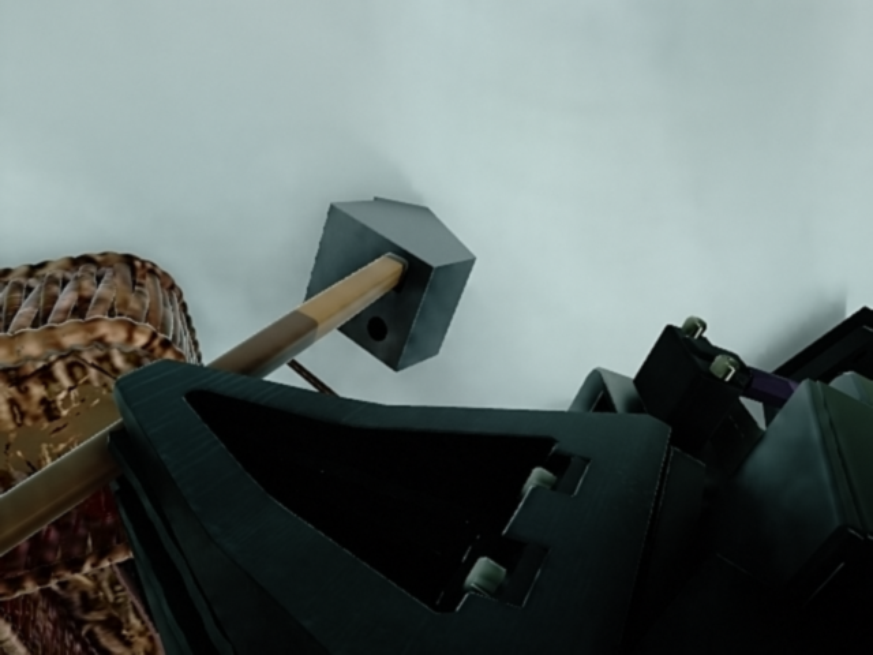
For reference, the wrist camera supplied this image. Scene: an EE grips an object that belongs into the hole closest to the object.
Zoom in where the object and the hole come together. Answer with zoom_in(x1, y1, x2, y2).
zoom_in(340, 190, 480, 330)
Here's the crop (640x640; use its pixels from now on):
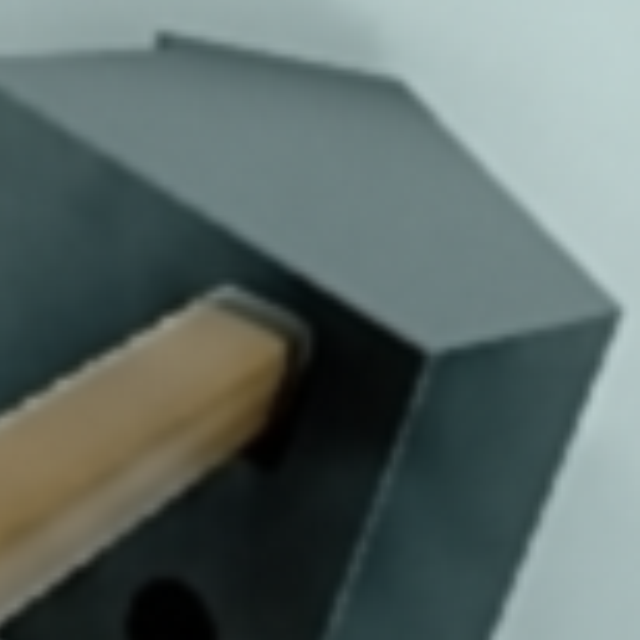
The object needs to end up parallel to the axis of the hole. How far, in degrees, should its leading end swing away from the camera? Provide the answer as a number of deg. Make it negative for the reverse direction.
-13
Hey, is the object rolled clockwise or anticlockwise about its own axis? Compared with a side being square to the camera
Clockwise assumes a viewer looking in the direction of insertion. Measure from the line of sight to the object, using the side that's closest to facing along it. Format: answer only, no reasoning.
anticlockwise
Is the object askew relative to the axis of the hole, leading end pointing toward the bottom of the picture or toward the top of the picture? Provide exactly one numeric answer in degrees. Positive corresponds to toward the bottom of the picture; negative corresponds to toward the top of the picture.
-10
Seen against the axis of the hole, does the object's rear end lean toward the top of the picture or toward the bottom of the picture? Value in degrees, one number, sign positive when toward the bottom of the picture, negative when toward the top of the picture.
10
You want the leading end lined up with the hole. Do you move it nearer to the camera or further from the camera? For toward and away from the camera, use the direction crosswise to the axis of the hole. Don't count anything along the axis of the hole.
further
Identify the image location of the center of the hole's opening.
(251, 399)
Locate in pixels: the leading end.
(256, 349)
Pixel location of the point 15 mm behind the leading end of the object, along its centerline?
(165, 409)
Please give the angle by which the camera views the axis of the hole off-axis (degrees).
39 degrees
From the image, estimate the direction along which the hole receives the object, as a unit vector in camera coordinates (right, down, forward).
[0.56, -0.20, 0.81]
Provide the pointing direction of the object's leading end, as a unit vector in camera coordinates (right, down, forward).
[0.32, -0.34, 0.89]
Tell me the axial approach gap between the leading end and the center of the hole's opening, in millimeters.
1.4 mm
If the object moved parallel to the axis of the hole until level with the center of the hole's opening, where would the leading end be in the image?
(269, 346)
